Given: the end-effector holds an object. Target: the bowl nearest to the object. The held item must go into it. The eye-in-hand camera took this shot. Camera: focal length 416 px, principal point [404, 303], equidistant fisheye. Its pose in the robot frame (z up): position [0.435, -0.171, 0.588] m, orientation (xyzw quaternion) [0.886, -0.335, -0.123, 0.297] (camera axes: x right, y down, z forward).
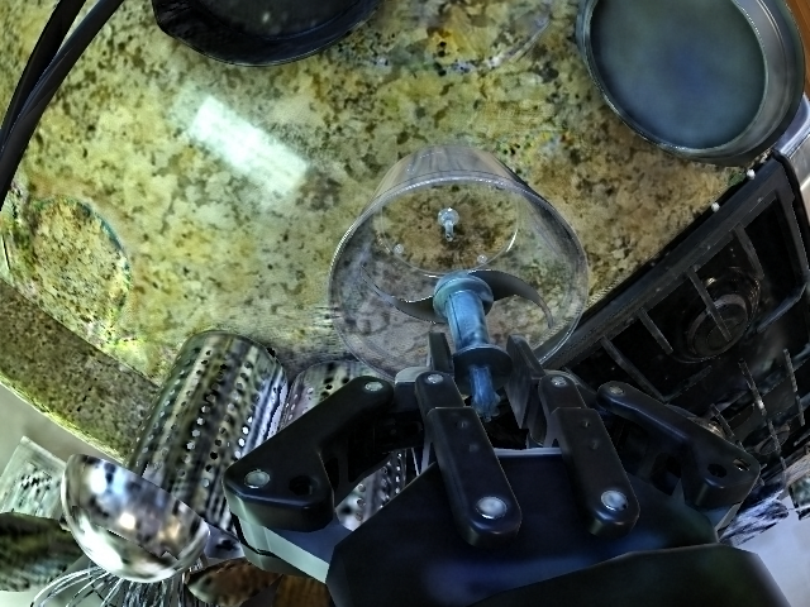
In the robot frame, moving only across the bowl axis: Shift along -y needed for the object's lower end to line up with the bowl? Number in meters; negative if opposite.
0.0074
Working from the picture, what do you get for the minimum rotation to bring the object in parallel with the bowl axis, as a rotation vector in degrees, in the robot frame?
[0, -1, 0]
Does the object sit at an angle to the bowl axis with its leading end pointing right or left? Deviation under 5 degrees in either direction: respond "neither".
neither
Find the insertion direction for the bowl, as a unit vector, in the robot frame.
[0.00, 0.00, -1.00]
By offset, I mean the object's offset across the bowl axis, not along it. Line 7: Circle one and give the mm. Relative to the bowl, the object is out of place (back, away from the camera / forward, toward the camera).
Forward, toward the camera, 9.5 mm
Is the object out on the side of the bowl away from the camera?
No
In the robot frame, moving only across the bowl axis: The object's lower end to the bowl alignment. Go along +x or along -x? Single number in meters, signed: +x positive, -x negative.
-0.0061
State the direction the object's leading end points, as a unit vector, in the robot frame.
[-0.01, 0.00, -1.00]
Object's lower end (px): [461, 290]
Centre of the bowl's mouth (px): [460, 303]
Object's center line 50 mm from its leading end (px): [473, 363]
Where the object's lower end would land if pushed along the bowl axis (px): [460, 288]
